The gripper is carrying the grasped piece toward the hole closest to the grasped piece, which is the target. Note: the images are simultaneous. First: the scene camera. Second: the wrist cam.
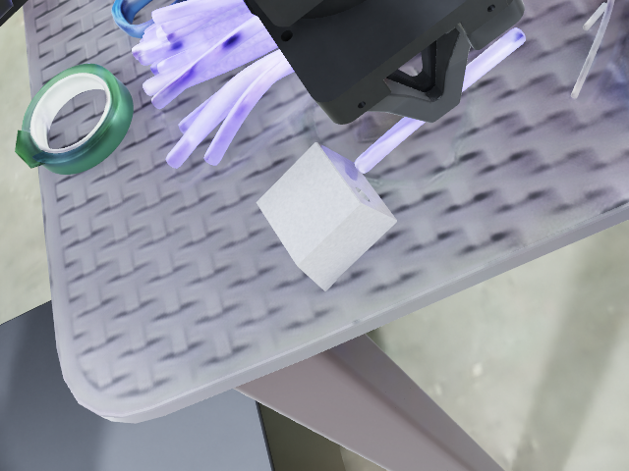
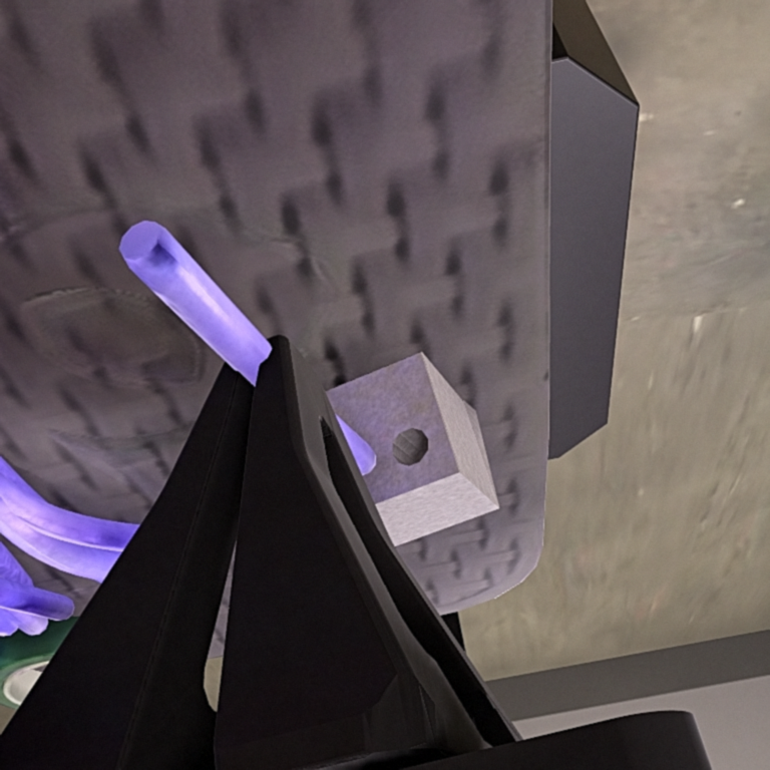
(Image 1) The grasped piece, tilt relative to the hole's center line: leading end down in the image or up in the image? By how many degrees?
Up, 5°

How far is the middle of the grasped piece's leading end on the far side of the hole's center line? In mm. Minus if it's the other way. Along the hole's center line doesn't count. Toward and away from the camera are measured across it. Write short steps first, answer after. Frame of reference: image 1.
Image 1: leading end at [357, 169], hole at [362, 194]
Image 2: leading end at [363, 463], hole at [410, 446]
Let g be the gap along the axis, d the offset away from image 1's camera, and s the offset downward in image 1
s ≈ -8.5 mm
In image 1 it looks 5.5 mm out along the axis: 0.98 g + 0.22 d = 5.5
In image 2 it looks 5.1 mm out along the axis: 0.4 g + 0.91 d + 0.04 s = 5.1
Solving: g = 4.7 mm, d = 3.9 mm
Final answer: 3.9

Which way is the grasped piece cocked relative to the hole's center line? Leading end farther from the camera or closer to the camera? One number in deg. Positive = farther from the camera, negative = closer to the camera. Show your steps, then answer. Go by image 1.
If it were straight, the grasped piece would be seen about 78° from end-on
It's seen about 82° from end-on
Its tail end leans 82 - 78 = 4° farther from the camera, so its leading end points closer to the camera
Final answer: -4

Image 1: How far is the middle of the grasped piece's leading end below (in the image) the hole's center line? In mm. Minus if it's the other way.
-8.5
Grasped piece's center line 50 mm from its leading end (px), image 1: [456, 87]
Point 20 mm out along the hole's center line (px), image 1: [398, 159]
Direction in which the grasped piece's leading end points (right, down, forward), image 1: [-0.75, 0.62, 0.21]
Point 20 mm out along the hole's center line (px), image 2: [377, 419]
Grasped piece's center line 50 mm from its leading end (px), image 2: [252, 352]
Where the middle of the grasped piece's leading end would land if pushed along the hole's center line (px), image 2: [372, 468]
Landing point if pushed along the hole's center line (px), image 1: [349, 177]
